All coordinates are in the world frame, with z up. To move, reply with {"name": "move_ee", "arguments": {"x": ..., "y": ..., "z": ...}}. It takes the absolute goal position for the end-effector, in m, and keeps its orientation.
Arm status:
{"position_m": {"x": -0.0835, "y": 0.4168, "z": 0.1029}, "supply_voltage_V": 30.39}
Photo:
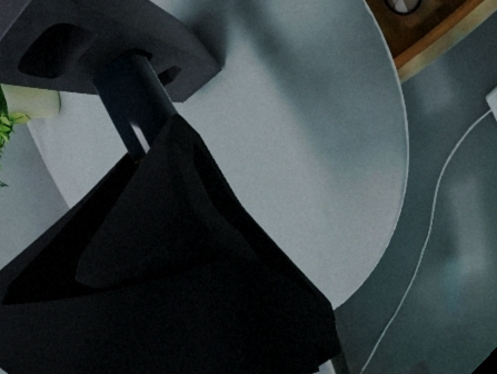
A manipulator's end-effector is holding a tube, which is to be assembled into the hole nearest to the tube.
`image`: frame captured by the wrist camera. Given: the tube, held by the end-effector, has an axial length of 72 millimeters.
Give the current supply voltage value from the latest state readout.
30.39 V
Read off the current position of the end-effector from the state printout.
{"x": -0.0835, "y": 0.4168, "z": 0.1029}
